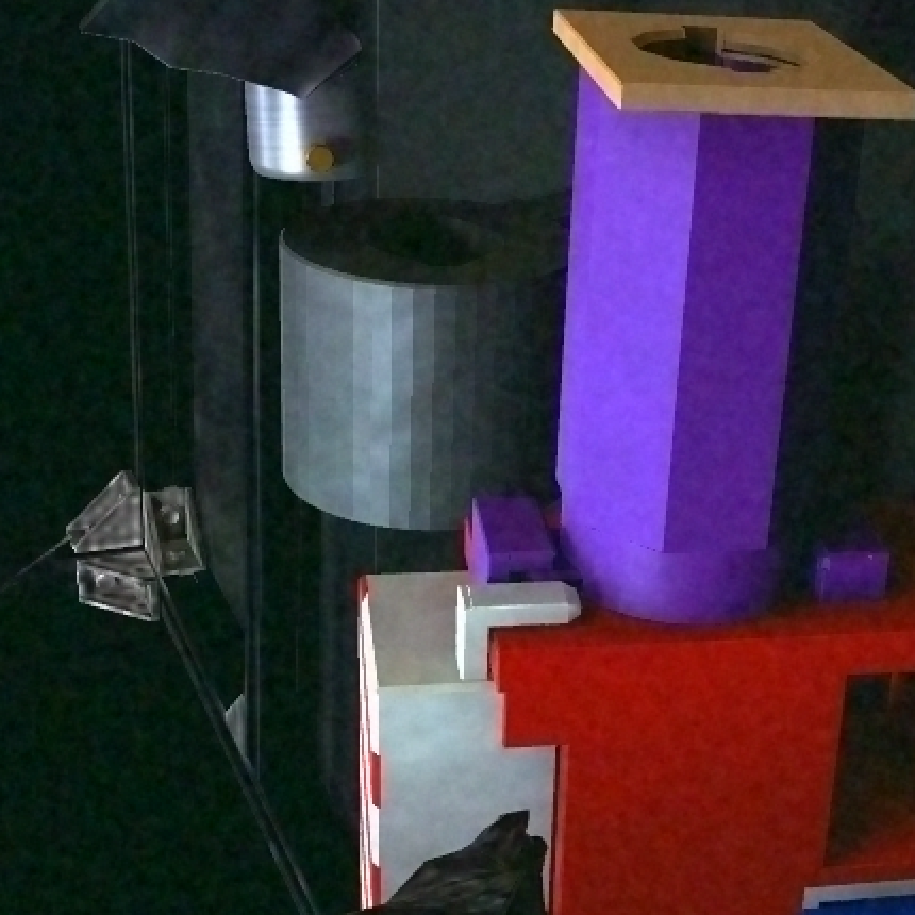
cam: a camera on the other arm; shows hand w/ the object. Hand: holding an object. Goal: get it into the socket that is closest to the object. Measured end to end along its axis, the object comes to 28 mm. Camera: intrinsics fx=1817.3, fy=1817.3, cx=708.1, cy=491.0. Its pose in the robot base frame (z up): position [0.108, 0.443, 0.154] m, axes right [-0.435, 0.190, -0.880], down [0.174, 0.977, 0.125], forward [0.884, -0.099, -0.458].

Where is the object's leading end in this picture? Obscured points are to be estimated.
x=315, y=170

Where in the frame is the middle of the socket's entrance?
x=433, y=238

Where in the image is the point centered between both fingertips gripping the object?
x=339, y=48

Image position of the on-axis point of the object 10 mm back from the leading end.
x=312, y=104

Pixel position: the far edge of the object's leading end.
x=317, y=158

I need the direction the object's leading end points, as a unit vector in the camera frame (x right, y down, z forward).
[-0.03, 0.93, 0.36]

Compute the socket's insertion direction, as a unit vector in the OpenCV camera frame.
[-0.08, 0.91, 0.41]

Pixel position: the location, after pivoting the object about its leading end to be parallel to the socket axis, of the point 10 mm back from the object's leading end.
x=315, y=105

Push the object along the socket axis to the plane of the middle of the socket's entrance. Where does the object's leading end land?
x=315, y=227

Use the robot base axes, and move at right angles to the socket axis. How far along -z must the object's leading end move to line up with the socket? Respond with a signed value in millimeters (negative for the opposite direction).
+16.0

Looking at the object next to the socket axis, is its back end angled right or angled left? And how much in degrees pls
3° left

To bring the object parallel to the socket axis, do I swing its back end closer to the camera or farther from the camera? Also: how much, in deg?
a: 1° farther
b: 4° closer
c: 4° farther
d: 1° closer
b

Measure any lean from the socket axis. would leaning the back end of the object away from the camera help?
no

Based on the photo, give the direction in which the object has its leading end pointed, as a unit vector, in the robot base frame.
[0.49, 0.87, -0.02]

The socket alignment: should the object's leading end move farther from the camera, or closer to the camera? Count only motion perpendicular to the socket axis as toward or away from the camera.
Closer

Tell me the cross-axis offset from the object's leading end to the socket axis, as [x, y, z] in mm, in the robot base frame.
[-7.5, 5.0, -16.0]
